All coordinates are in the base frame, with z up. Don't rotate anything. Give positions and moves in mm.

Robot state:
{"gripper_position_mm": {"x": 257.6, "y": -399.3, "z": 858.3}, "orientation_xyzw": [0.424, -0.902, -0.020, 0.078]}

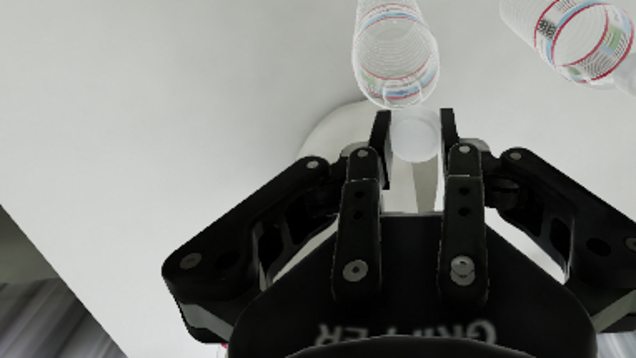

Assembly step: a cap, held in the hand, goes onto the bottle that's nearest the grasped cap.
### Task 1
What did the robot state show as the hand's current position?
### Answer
{"x": 257.6, "y": -399.3, "z": 858.3}

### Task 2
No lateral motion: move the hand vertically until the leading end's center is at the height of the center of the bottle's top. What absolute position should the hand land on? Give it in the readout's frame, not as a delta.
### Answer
{"x": 257.6, "y": -399.3, "z": 831.4}

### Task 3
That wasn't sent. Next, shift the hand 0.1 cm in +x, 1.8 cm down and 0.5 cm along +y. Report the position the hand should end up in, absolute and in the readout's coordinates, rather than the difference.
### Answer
{"x": 258.6, "y": -394.3, "z": 840.3}
